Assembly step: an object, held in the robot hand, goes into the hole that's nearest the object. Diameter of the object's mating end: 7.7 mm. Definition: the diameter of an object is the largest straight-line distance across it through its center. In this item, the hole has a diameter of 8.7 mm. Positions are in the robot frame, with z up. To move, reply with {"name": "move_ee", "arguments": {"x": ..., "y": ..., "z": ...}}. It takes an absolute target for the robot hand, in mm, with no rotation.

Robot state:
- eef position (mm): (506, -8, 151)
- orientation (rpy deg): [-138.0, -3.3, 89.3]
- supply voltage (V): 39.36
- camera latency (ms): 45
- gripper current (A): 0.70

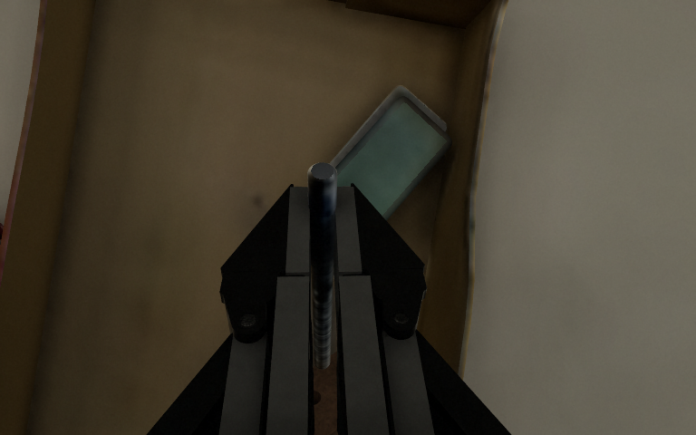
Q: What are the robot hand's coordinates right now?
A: (506, -8, 151)
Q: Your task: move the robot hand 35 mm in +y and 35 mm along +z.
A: {"name": "move_ee", "arguments": {"x": 506, "y": 27, "z": 186}}
